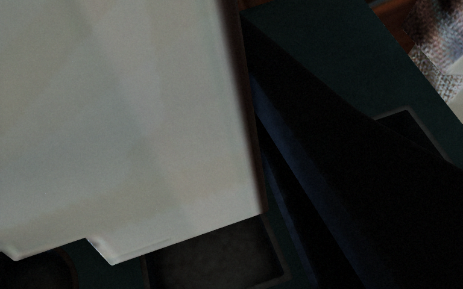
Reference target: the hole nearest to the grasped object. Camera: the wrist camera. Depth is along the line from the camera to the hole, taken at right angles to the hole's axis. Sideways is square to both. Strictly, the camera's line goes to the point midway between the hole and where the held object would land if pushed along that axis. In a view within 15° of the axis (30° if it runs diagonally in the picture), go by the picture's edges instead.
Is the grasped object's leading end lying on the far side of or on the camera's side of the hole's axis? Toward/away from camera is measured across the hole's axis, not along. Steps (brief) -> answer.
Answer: Leading end at [173, 173], hole at [202, 236]
Gap along the axis ≈ 30.3 mm
Pushed straight in, it lands at [199, 231]
Its miss has a component of 6.2 px away from the camera
Scale that way ≈ 3.31 px/mm
Offset = 6.2 / 3.31 = 1.9 mm
Answer: far side

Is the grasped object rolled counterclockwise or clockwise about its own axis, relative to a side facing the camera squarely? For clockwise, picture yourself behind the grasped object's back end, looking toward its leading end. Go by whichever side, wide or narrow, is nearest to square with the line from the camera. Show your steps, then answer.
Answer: Across its leading end, its midline runs from [101, 197] to [244, 150]
Square to the camera, that would run from [103, 205] to [240, 143]
So it's rolled about 8° clockwise
Answer: clockwise

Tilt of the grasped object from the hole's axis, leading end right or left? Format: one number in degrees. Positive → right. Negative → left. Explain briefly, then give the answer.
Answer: Leading end at [173, 173]
30 mm back along its center line: [131, 82]
If it were straight, that would be at [131, 82]
The difference has a component of 0.5 px right
At about 5.92 px/mm, that's 0.5 / 5.92 = 0.1 mm
Its back end leans asin(0.1 / 30) = 0° that way
Answer: 0

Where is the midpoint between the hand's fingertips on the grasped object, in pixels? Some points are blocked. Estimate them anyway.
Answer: [87, 81]

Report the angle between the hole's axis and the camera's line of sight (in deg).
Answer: 27°

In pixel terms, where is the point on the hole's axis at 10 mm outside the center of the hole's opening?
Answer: [195, 220]
